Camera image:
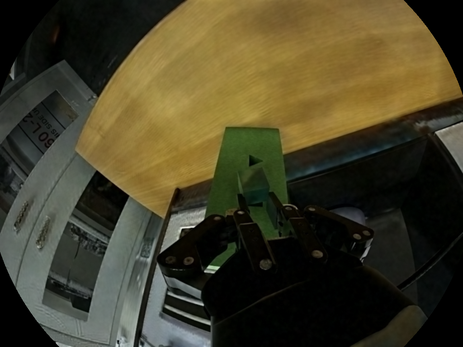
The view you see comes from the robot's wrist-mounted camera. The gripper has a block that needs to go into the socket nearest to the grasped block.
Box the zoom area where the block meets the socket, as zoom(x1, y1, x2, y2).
zoom(210, 160, 310, 260)
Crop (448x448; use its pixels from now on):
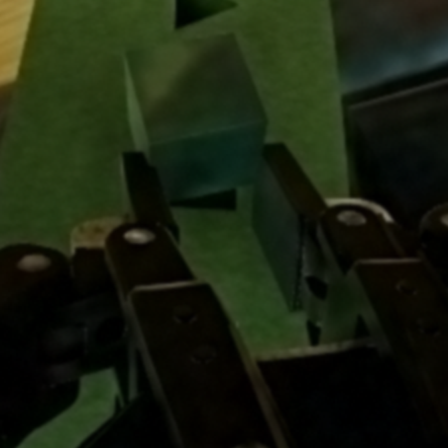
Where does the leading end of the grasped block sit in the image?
[190, 151]
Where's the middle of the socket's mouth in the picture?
[189, 161]
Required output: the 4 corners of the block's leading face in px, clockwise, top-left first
[128, 119], [226, 99], [256, 184], [150, 206]
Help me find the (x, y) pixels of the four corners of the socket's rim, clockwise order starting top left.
[141, 116], [241, 121], [240, 210], [132, 204]
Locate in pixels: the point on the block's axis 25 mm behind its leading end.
[194, 84]
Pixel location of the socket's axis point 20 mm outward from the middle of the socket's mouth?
[191, 117]
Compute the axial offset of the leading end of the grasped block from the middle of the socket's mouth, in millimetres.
18.4 mm
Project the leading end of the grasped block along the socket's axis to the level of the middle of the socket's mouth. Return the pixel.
[188, 190]
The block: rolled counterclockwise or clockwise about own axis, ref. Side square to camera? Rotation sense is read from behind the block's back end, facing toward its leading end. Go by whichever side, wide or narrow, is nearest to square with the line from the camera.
counterclockwise
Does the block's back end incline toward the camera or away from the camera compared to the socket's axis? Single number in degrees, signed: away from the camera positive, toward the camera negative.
1
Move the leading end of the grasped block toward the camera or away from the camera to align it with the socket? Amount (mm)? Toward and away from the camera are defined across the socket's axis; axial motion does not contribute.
away, 8.6 mm
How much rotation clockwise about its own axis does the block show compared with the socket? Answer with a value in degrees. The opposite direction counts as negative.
-17
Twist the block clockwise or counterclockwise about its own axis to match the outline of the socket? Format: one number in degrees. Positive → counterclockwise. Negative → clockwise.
-17
